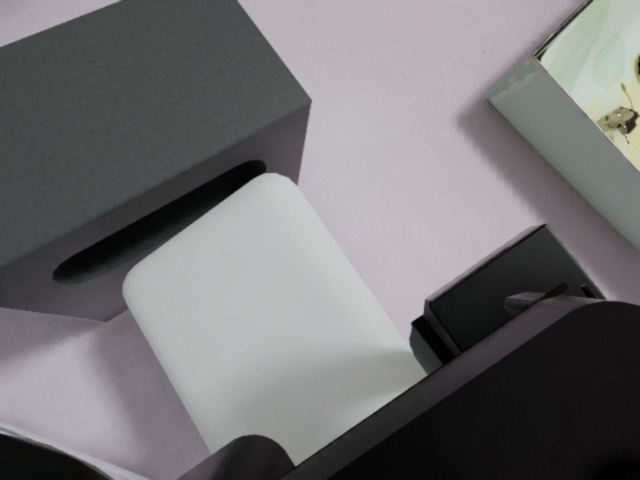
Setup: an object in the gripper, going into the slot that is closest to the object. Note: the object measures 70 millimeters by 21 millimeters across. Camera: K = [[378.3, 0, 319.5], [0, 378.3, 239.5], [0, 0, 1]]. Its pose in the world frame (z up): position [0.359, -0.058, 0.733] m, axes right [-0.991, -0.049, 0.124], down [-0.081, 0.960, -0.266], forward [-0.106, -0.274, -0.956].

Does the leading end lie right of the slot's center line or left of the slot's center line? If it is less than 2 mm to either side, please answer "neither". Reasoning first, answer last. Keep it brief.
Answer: Leading end at (198, 222), slot at (170, 221)
Gap along the axis ≈ 2.9 mm
Pushed straight in, it lands at (194, 215)
Its miss has a component of 22.7 px right
Scale that way ≈ 3.09 px/mm
Offset = 22.7 / 3.09 = 7.3 mm
Final answer: right
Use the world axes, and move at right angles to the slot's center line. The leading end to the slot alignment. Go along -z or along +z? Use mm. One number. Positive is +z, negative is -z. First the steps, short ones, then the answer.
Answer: Move right ≈ -7.3 mm, along [-0.79, -0.61, -0.01]
Move farther from the camera ≈ -5.8 mm, along [0.01, 0.01, -1.00]
z: -7.3 × -0.01 + -5.8 × -1.0 = 5.9 mm
Final answer: 5.9
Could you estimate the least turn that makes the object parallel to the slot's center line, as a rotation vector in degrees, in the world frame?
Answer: [-1, 0, 1]
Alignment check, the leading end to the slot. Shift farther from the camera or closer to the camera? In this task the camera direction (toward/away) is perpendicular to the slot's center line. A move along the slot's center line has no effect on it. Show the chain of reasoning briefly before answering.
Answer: Leading end at (198, 222), slot at (170, 221)
Gap along the axis ≈ 2.9 mm
Pushed straight in, it lands at (194, 215)
Its miss has a component of 6.7 px farther from the camera
Scale that way ≈ 1.16 px/mm
Offset = 6.7 / 1.16 = 5.8 mm
Final answer: closer
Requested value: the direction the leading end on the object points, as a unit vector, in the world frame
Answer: [0.60, -0.80, -0.01]
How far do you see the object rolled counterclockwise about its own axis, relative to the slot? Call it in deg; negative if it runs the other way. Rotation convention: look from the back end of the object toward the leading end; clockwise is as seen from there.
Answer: 19
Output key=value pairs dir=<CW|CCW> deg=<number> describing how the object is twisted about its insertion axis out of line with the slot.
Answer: dir=CCW deg=19
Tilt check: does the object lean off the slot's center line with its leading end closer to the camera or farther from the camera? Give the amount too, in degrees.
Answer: 1° farther
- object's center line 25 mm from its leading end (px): (236, 282)
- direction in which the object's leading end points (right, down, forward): [-0.56, -0.81, 0.17]
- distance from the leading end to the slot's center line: 9.3 mm
